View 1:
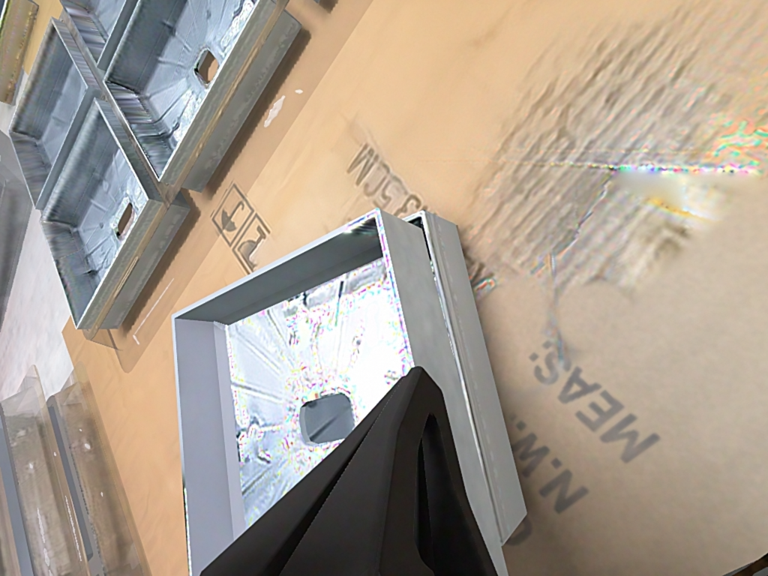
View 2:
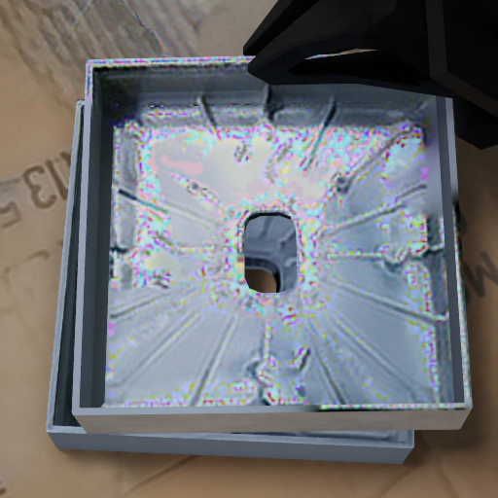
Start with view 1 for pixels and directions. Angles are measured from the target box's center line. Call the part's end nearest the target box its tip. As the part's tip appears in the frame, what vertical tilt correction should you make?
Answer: Tip tilted up
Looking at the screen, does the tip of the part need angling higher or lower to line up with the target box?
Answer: Higher
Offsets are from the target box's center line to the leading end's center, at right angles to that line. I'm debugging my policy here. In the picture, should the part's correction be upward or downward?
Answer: Upward
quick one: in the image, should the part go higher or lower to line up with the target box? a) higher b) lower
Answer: a
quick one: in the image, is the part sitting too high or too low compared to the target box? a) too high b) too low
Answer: b
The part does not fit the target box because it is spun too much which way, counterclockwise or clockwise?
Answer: counterclockwise
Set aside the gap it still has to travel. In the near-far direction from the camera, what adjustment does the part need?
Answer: Move it farther from the camera.
